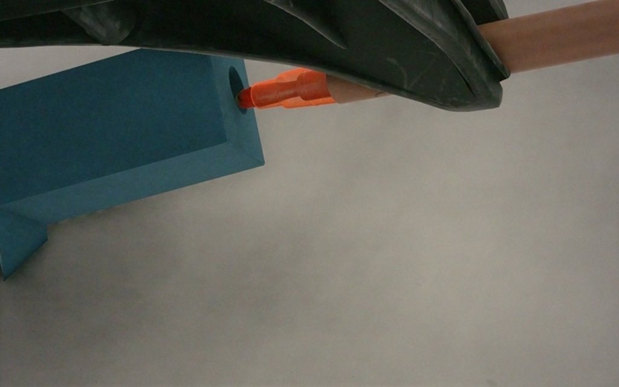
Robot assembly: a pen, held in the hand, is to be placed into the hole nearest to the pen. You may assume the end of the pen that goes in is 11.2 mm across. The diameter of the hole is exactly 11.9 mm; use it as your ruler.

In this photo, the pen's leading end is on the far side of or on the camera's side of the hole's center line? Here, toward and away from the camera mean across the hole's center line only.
camera's side

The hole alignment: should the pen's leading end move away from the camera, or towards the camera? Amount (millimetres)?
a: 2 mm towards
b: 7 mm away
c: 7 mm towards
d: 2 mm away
b

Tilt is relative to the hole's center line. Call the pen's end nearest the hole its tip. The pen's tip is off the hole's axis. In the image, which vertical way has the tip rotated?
Up

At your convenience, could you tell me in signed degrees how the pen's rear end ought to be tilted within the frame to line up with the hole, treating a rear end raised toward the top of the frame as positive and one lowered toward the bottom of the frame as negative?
+3.9°

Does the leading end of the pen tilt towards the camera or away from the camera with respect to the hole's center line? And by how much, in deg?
15.0° away

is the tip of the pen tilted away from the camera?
yes

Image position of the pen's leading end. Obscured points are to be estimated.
[236, 101]

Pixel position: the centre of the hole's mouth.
[238, 90]

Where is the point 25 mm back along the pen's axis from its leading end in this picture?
[330, 82]

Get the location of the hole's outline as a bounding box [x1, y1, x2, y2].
[228, 66, 247, 114]

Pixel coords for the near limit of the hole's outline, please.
[231, 92]

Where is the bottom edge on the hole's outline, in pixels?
[244, 114]

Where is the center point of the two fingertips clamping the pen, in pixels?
[442, 72]

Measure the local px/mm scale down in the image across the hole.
4.3

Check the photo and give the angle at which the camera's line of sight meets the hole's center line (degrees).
75.3

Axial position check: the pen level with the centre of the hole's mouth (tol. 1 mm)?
yes

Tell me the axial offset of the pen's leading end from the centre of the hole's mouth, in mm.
1

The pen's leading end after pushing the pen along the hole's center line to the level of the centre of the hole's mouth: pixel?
[233, 102]

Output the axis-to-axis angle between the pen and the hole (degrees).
15.5

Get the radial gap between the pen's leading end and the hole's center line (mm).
7
